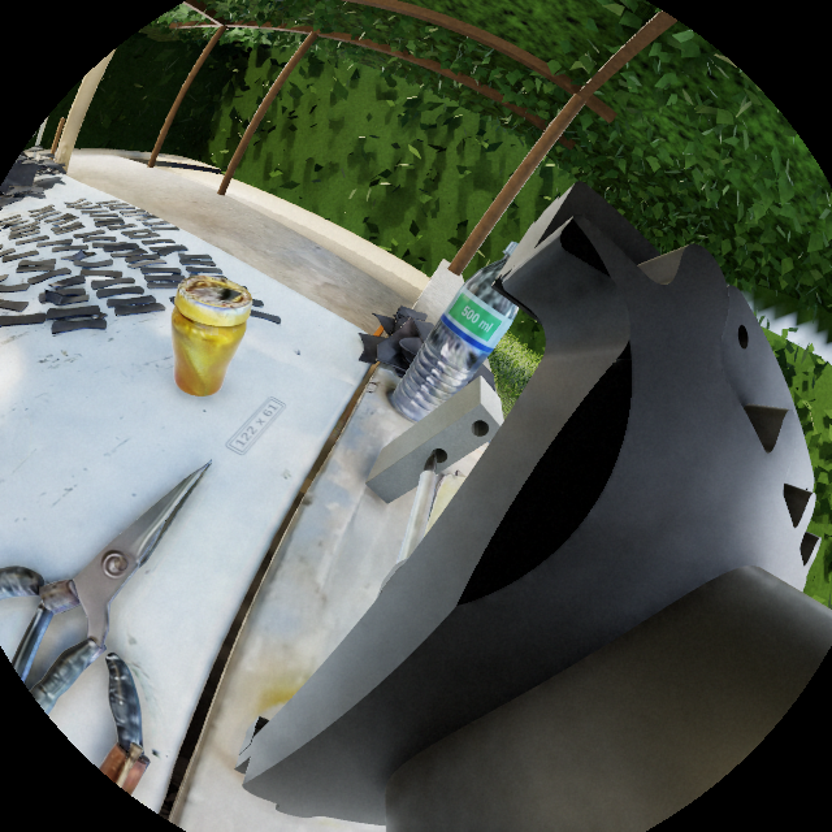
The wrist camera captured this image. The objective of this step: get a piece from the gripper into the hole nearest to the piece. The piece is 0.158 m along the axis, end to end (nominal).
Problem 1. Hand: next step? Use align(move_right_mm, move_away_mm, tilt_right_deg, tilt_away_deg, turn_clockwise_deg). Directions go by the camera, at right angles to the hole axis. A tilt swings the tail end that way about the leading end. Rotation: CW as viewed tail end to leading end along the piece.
align(3.2, 0.1, 0, 1, 0)
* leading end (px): (433, 456)
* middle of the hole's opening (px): (438, 455)
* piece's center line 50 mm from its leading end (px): (420, 508)
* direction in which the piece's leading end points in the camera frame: [0.18, -0.44, 0.88]
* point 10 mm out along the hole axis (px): (436, 464)
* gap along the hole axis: 1.7 mm
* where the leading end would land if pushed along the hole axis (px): (434, 454)
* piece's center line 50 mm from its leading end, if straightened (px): (420, 509)
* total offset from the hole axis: 3.2 mm
